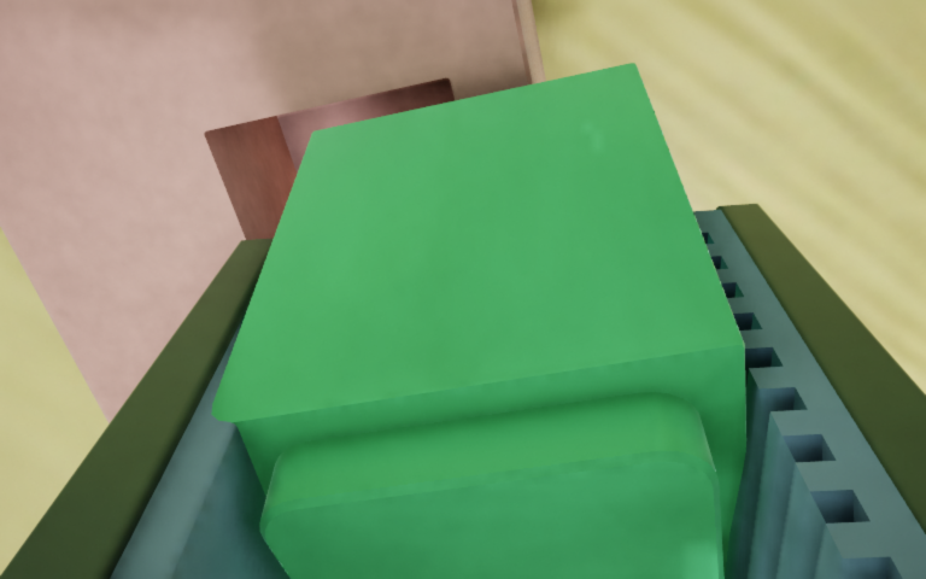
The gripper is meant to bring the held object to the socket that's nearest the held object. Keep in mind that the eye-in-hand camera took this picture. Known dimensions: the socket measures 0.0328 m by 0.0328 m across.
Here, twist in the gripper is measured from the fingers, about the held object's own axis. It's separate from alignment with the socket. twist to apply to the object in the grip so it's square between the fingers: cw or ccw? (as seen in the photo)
cw

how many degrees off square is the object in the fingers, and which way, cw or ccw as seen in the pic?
8.1° ccw

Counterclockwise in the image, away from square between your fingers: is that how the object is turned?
Yes

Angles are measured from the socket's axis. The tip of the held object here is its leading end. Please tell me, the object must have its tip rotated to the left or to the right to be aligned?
To the right.

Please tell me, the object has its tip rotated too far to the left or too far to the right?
Too far to the left.

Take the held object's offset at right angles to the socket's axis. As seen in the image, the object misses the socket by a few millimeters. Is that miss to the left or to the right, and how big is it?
To the right, 16.4 mm

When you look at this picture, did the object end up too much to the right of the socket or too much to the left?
right

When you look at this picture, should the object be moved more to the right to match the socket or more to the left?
left

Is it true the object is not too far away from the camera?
Yes

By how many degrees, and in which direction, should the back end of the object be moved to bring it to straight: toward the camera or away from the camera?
8.7°, toward the camera

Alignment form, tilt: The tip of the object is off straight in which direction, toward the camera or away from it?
The tip is off straight by 8.7° toward the camera.
